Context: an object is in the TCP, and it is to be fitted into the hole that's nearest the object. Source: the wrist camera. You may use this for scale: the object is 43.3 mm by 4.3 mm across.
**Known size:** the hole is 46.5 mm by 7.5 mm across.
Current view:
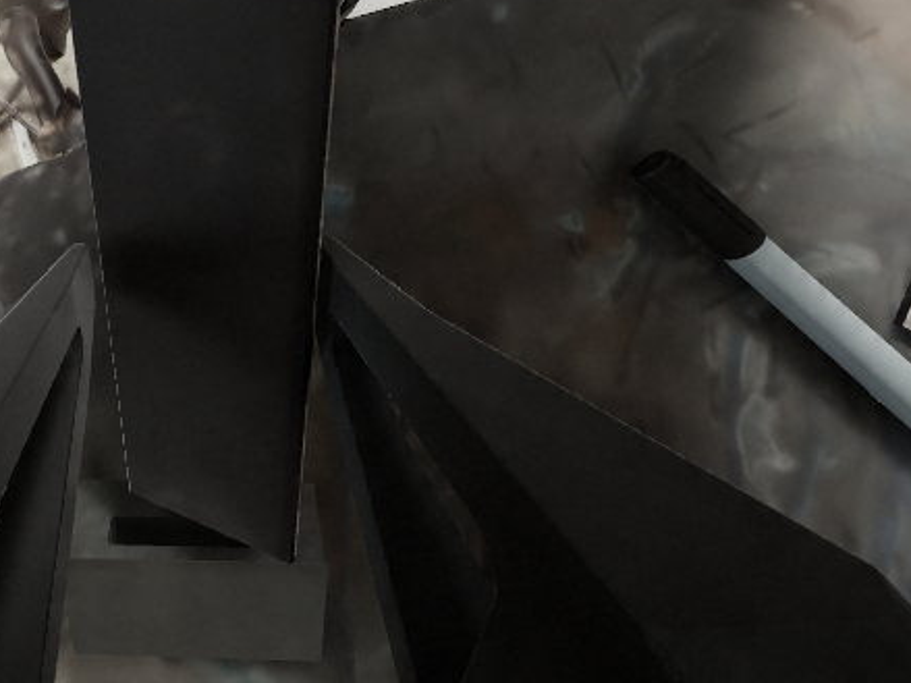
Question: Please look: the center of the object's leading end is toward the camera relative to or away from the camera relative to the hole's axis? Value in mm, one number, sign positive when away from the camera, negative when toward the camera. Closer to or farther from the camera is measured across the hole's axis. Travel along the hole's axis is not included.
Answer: -11.7
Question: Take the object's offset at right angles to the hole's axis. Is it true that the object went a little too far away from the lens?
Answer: No
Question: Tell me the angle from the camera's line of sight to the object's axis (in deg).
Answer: 26°
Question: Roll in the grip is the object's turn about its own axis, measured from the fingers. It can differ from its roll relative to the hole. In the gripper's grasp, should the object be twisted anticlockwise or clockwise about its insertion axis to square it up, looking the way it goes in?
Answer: Anticlockwise
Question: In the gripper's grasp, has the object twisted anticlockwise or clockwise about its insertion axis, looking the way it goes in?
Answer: Clockwise
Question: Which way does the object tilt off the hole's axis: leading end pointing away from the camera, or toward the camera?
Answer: Away
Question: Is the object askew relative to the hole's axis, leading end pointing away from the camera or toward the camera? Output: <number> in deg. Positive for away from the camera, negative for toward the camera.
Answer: 6
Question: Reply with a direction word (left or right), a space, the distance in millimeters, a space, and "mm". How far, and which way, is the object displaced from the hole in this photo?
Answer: right 5.0 mm
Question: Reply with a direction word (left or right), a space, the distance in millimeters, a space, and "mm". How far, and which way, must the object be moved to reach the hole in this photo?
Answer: left 5.0 mm
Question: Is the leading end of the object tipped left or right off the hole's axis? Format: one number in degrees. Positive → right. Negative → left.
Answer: 0
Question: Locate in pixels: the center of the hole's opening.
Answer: [190, 531]
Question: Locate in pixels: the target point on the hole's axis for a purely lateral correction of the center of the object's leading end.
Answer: [187, 473]
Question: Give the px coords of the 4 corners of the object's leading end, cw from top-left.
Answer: [135, 476], [296, 548], [292, 568], [128, 492]
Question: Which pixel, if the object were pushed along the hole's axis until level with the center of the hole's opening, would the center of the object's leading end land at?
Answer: [211, 578]
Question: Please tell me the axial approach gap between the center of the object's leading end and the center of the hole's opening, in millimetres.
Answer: 23.4 mm
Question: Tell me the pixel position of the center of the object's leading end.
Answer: [208, 519]
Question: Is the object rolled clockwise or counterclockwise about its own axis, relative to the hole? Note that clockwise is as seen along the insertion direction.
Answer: Clockwise
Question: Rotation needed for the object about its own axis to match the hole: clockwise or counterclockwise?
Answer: Counterclockwise
